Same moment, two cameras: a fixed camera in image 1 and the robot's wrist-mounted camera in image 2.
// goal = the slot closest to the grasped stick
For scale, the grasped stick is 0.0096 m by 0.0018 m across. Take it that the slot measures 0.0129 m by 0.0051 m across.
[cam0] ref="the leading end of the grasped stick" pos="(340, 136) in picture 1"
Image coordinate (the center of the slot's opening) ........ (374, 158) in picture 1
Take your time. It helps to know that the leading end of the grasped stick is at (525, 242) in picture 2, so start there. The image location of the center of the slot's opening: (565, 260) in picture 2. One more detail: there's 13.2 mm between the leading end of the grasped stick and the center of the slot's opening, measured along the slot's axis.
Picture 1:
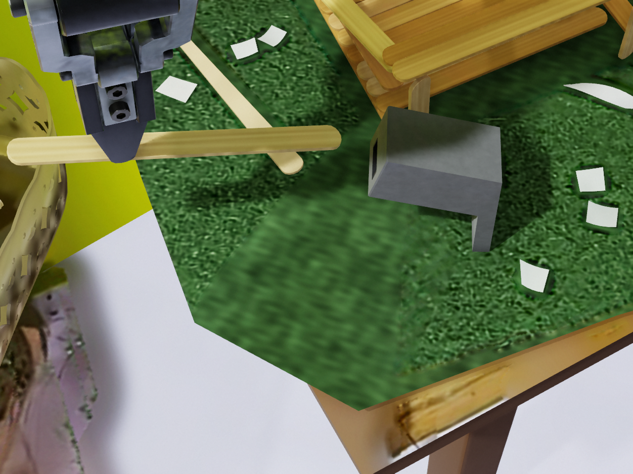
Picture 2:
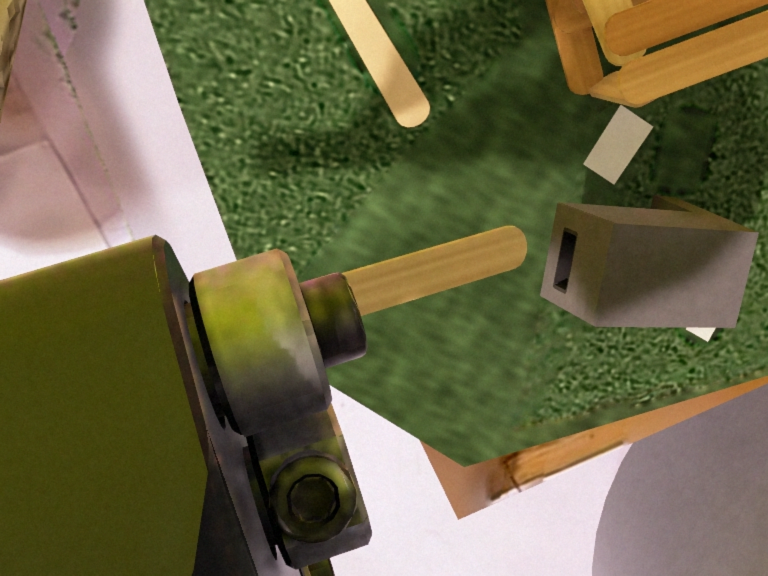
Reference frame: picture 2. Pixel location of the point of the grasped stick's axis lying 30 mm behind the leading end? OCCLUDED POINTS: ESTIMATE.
(402, 279)

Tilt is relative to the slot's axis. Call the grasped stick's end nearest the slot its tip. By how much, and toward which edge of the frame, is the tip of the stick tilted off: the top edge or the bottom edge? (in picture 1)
12° toward the top edge

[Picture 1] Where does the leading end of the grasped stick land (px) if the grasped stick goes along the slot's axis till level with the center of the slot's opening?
(377, 143)

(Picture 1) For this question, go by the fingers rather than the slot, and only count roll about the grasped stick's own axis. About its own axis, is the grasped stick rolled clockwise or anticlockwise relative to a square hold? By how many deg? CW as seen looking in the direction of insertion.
0 degrees

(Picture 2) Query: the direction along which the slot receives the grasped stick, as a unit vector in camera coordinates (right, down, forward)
[0.92, 0.02, 0.39]

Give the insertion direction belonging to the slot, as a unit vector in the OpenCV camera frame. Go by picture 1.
[0.97, 0.17, 0.17]

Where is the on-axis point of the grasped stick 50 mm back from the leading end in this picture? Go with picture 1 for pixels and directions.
(198, 143)

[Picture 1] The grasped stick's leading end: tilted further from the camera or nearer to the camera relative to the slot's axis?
Further

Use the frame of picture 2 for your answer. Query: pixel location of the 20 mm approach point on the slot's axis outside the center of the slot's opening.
(488, 257)

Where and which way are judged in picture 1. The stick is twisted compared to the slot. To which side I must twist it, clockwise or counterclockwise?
Clockwise

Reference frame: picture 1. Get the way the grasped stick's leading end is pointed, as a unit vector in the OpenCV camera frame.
[0.94, -0.08, 0.34]

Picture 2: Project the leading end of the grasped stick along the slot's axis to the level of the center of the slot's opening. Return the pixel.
(575, 245)

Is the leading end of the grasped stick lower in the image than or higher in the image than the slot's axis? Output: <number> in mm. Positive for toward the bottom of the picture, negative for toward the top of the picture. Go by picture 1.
-5.2

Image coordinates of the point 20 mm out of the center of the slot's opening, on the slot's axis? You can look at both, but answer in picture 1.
(318, 148)
